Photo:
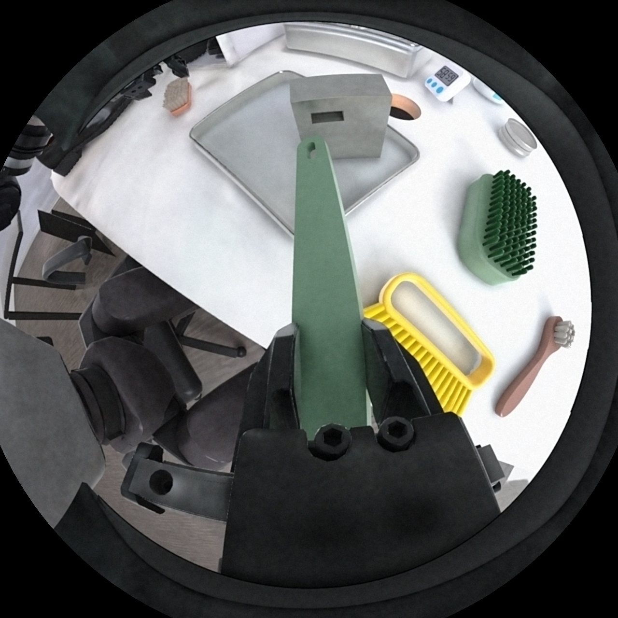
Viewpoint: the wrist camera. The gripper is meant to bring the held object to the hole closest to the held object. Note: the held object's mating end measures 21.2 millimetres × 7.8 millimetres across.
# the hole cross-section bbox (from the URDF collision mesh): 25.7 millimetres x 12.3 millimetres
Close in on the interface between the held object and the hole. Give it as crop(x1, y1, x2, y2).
crop(240, 70, 420, 250)
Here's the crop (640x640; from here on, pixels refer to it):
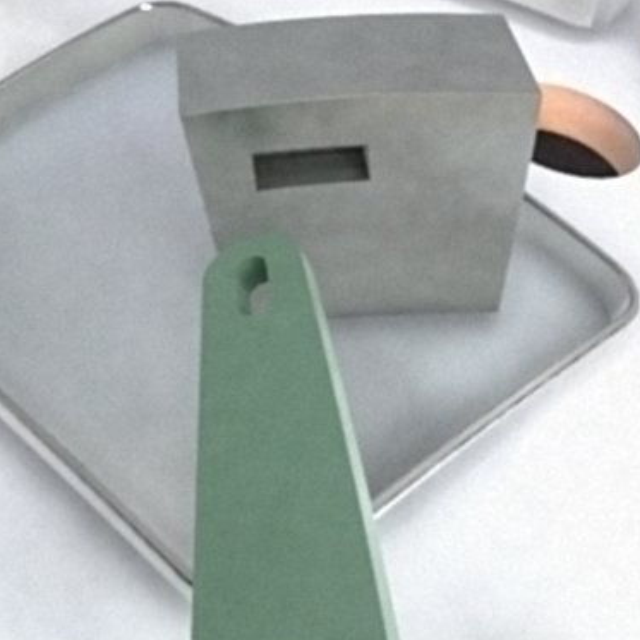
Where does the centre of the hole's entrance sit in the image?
[311, 167]
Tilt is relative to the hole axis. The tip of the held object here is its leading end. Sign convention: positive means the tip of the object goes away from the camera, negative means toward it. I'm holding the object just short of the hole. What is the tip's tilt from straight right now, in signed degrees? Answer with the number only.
13
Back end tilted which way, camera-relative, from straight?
Toward the camera.
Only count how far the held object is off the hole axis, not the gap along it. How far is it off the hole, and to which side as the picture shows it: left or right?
14 mm to the left
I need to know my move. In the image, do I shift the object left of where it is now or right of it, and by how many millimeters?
Right of it, 14 mm
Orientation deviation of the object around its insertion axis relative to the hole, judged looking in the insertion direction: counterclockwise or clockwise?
counterclockwise
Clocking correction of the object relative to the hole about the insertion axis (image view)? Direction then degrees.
CW 15 deg
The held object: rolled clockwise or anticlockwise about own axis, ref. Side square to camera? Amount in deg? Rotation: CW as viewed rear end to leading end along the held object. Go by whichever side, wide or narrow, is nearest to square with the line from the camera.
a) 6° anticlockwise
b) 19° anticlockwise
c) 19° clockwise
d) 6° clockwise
b
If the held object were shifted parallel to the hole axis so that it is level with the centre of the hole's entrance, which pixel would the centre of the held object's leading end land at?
[248, 186]
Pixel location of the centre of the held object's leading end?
[254, 250]
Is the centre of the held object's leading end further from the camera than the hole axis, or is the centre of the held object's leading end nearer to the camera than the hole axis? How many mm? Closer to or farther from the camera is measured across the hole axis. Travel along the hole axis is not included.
4 mm further
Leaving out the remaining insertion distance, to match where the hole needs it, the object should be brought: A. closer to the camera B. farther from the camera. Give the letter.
A
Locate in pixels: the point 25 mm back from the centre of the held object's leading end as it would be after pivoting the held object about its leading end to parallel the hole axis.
[263, 337]
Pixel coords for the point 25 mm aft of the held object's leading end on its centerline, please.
[262, 318]
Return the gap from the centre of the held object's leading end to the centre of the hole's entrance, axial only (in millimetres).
22
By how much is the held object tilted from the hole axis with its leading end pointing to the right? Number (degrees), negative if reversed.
-1
